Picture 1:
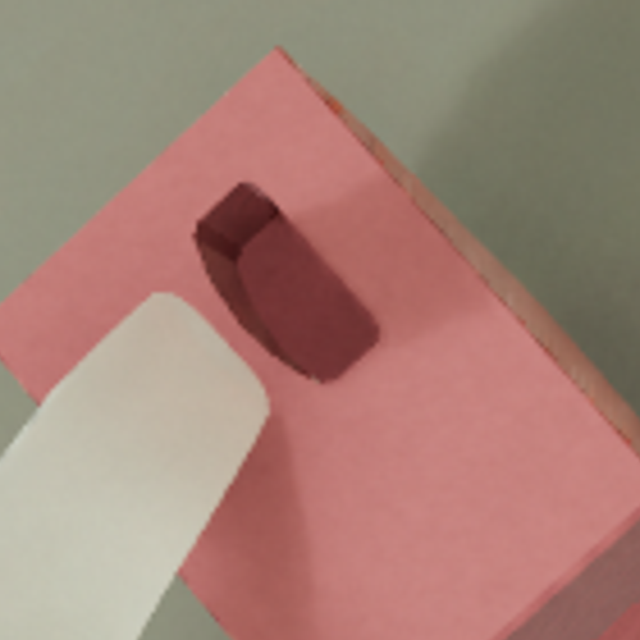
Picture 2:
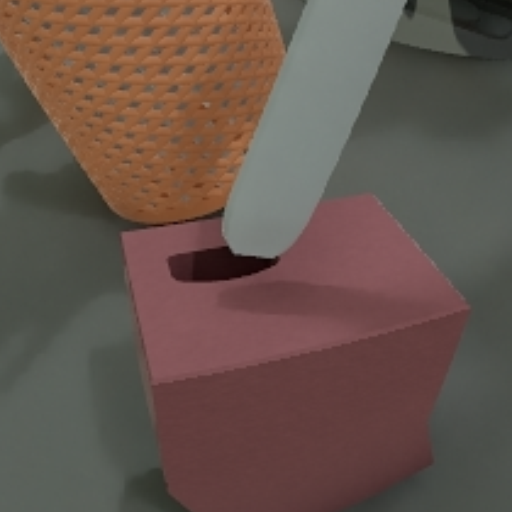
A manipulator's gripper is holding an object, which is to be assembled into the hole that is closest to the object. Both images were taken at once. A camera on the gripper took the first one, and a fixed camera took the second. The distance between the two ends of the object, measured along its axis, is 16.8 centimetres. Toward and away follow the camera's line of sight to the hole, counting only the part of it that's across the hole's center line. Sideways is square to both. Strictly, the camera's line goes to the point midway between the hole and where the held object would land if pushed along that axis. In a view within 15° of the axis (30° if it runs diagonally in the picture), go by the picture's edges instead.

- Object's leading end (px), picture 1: [211, 350]
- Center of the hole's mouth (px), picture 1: [278, 288]
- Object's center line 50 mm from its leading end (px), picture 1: [132, 457]
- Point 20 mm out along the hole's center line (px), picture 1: [193, 234]
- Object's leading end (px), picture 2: [251, 250]
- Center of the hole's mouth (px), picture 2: [224, 262]
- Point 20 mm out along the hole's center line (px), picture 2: [224, 139]
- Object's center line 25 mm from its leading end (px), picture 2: [327, 76]
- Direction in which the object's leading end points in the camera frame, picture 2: [-0.33, 0.85, 0.40]
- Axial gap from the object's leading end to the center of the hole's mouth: 6.2 mm
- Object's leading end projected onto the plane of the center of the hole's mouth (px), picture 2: [250, 286]
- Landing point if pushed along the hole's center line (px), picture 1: [237, 363]

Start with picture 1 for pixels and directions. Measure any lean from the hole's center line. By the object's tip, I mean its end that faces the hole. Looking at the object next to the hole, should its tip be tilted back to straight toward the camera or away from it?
Its tip should be tilted back toward the camera.

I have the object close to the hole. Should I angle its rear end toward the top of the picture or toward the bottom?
Top

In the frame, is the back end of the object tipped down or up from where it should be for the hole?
down

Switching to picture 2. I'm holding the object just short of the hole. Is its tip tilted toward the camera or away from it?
Toward the camera.

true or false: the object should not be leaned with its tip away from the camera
false
